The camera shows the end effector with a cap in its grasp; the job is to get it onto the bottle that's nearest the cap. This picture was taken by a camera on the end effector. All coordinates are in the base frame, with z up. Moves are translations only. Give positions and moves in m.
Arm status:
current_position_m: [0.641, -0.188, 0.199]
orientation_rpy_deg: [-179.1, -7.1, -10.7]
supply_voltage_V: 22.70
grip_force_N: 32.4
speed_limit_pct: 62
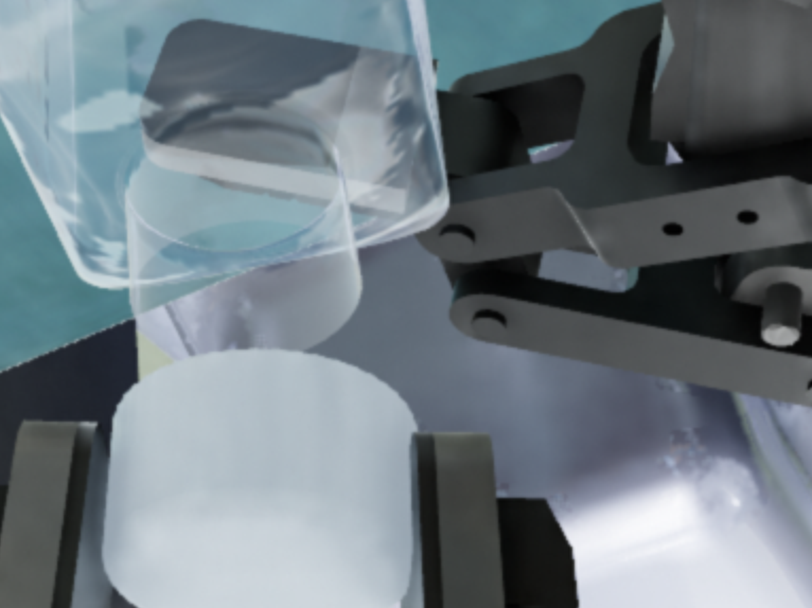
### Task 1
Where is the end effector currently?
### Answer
[0.641, -0.188, 0.199]
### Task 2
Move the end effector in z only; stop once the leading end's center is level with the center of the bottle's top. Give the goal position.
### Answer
[0.641, -0.188, 0.165]
